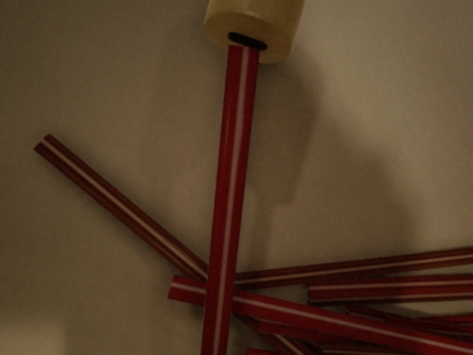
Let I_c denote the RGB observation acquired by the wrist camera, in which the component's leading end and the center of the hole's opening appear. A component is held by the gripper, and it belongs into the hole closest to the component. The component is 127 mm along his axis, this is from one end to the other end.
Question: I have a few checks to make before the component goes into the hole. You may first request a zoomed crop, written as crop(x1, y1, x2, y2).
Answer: crop(80, 0, 330, 250)
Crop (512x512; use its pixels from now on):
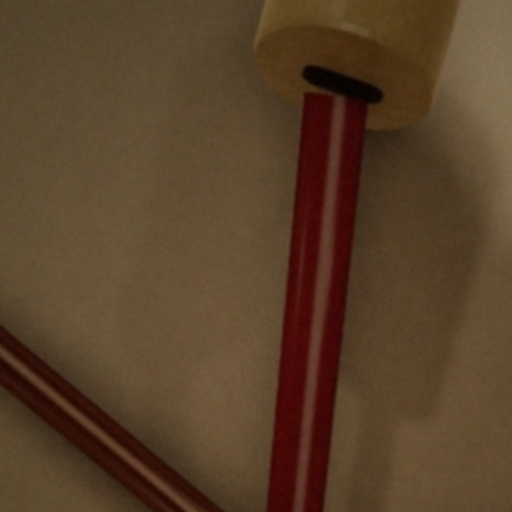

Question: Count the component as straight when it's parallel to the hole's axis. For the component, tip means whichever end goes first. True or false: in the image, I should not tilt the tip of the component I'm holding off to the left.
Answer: True

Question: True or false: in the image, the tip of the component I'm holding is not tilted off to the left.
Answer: False

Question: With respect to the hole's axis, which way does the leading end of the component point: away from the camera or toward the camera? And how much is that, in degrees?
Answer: 8° toward

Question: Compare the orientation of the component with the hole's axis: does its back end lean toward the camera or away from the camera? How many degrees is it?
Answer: 8° away

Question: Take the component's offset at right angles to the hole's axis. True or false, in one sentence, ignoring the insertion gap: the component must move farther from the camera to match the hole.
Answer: True, it must move farther from the camera.

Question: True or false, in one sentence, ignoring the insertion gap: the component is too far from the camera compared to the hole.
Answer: False, it is not too far from the camera.

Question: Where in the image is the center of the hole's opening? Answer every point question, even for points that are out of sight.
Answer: [342, 85]

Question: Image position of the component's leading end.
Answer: [335, 98]

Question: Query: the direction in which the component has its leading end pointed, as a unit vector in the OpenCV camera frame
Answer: [0.10, -0.98, -0.17]

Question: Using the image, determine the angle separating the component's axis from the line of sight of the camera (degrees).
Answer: 74

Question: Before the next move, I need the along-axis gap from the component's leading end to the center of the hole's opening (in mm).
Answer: 3

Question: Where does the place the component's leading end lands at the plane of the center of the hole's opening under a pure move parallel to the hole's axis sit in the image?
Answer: [344, 65]

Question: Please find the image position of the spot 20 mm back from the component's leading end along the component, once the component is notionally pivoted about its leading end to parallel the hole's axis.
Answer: [279, 309]

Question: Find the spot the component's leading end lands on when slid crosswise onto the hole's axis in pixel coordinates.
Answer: [334, 116]
